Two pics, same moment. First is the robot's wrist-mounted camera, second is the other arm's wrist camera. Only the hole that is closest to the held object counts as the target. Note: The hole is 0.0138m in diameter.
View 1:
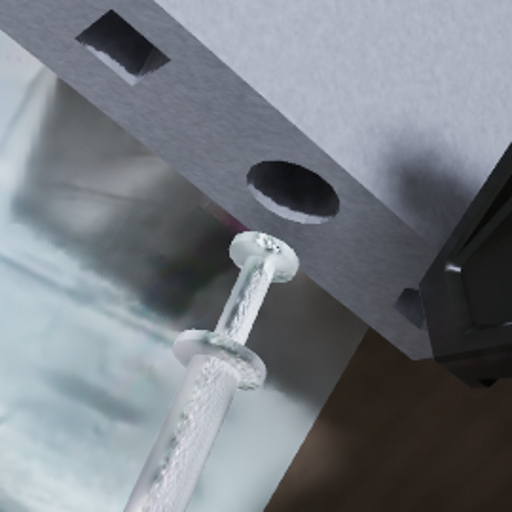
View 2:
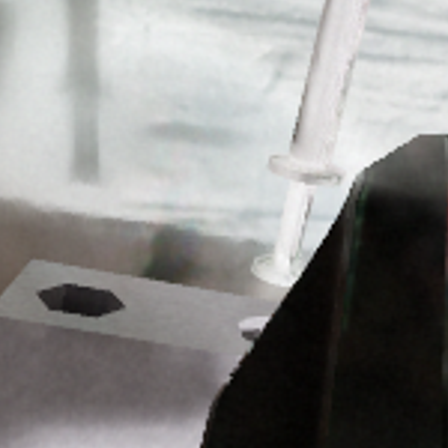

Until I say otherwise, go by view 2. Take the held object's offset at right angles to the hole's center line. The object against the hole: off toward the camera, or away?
away

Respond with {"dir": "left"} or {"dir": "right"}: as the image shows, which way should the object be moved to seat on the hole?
{"dir": "right"}

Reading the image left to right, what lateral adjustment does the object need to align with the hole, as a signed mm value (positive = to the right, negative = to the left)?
+2.0 mm

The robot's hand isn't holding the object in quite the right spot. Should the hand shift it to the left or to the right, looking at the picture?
It should shift it to the right.
